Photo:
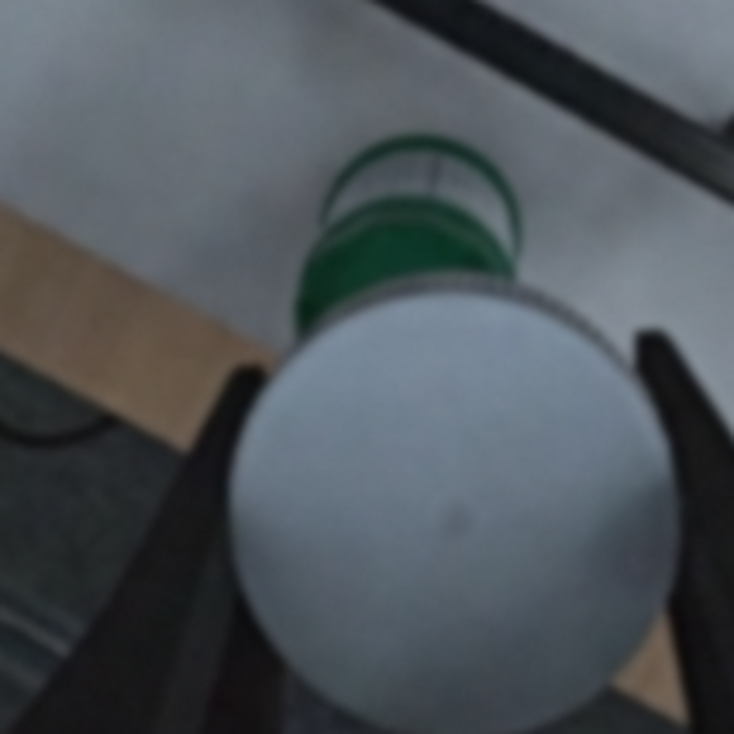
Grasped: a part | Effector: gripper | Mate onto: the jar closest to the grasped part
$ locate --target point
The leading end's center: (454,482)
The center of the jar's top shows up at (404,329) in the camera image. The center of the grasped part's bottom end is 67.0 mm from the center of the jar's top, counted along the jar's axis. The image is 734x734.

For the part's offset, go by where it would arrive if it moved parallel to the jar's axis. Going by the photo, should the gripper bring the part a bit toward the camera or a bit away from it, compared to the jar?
A bit away from the camera, 13 mm.

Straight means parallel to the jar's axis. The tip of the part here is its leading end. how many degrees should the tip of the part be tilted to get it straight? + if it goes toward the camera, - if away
+10°

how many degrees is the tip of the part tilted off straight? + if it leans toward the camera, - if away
-10°

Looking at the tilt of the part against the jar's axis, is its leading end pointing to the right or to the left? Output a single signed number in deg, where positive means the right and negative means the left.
2
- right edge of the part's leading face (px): (668,512)
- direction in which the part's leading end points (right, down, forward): [0.08, -0.01, 1.00]
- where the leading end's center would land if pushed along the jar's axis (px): (465,256)
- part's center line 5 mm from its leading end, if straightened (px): (453,510)
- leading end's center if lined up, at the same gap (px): (360,589)
